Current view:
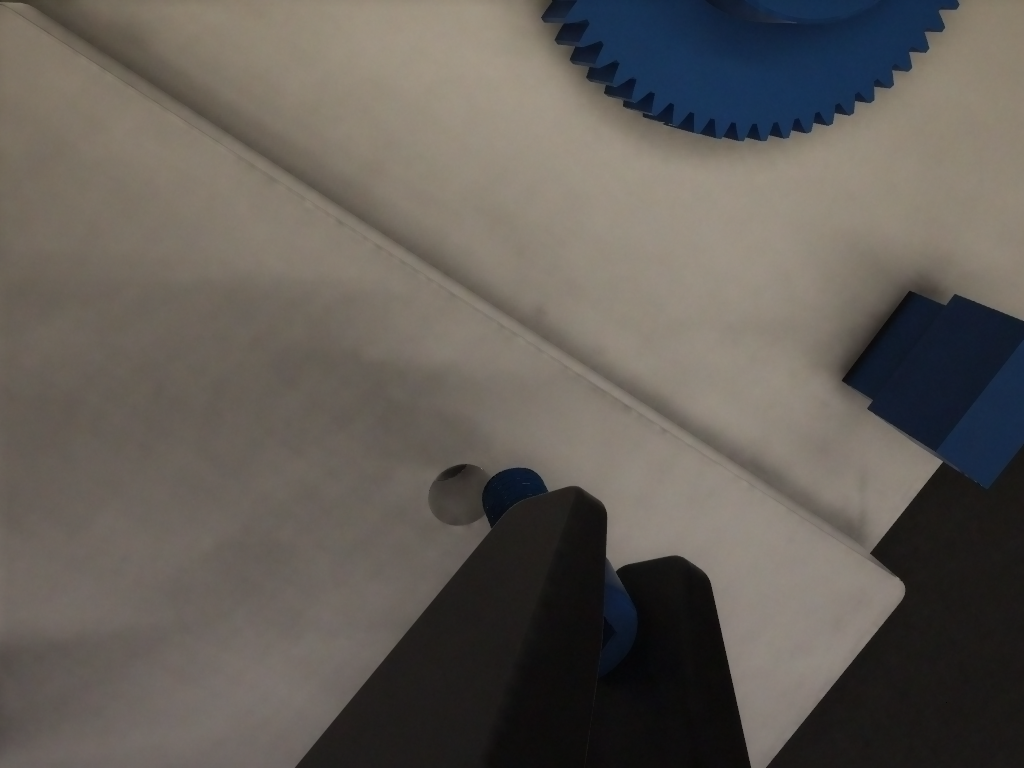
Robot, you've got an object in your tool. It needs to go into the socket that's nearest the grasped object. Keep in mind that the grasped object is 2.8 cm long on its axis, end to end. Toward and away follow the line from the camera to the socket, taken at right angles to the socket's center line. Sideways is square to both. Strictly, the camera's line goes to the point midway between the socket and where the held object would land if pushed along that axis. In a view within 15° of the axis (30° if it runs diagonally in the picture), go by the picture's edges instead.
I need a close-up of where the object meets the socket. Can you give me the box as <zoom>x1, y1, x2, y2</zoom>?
<zoom>380, 360, 630, 610</zoom>
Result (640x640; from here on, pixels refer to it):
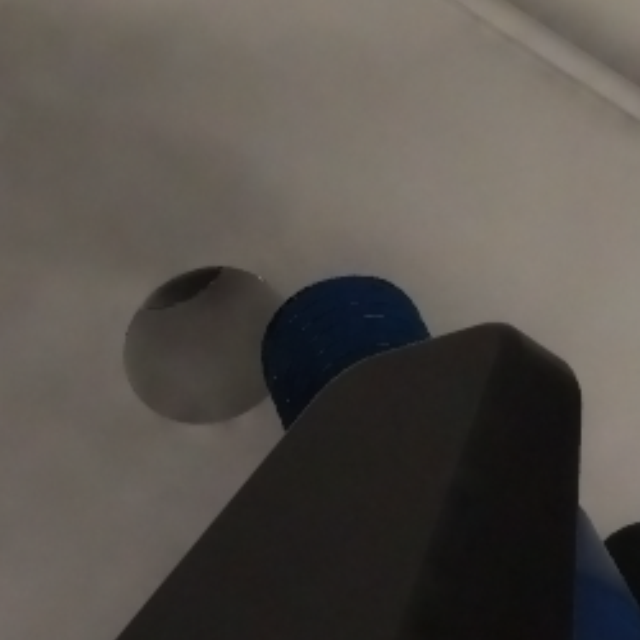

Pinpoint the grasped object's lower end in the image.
[340, 341]

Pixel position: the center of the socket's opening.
[210, 347]

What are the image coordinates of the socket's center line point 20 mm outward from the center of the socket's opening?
[305, 548]

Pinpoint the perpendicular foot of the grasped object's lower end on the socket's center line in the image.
[250, 431]

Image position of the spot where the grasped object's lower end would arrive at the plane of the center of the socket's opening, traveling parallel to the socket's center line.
[294, 262]

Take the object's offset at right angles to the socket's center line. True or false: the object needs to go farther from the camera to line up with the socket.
True

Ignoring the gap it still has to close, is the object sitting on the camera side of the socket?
Yes

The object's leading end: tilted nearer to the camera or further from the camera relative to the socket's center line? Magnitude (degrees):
nearer, 3°

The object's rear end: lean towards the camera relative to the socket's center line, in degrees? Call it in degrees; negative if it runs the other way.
-3

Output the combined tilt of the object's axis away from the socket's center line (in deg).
4°
